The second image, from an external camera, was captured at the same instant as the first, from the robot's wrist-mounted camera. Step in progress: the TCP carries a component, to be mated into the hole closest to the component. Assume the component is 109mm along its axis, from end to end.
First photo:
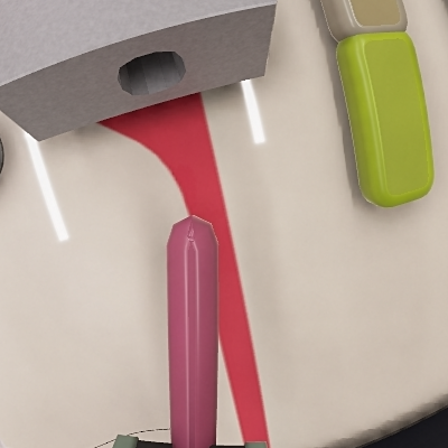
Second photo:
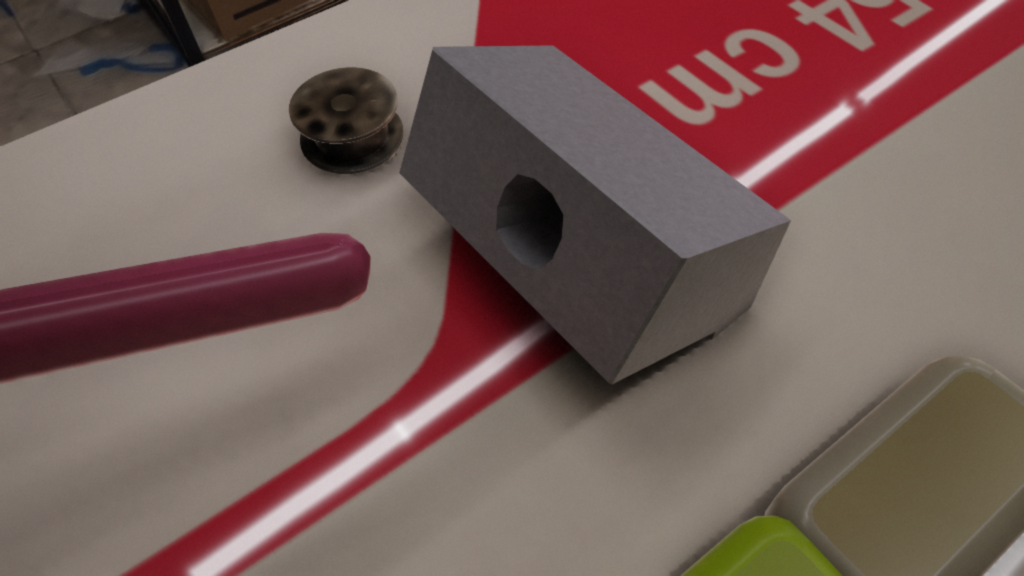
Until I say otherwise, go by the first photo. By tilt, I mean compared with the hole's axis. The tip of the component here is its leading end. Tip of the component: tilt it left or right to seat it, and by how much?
Left by 14°
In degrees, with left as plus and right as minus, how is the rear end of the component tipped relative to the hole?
+14°
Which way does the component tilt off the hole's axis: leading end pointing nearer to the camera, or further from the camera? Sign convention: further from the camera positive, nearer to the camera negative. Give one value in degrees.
-13
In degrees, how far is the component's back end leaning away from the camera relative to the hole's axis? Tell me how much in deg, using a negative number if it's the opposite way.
13
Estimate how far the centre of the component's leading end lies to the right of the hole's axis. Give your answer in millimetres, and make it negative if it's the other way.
0.5
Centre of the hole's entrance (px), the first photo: (152, 74)
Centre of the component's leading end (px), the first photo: (192, 215)
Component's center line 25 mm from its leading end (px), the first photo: (193, 340)
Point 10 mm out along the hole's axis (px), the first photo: (162, 111)
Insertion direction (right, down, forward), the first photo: [-0.25, -0.93, 0.26]
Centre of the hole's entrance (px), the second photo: (528, 222)
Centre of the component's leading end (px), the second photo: (370, 263)
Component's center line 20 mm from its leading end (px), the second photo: (223, 292)
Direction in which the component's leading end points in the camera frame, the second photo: [0.90, -0.21, 0.39]
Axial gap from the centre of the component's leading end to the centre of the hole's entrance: 33.2 mm
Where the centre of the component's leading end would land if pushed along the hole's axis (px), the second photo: (529, 224)
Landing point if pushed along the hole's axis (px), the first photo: (154, 74)
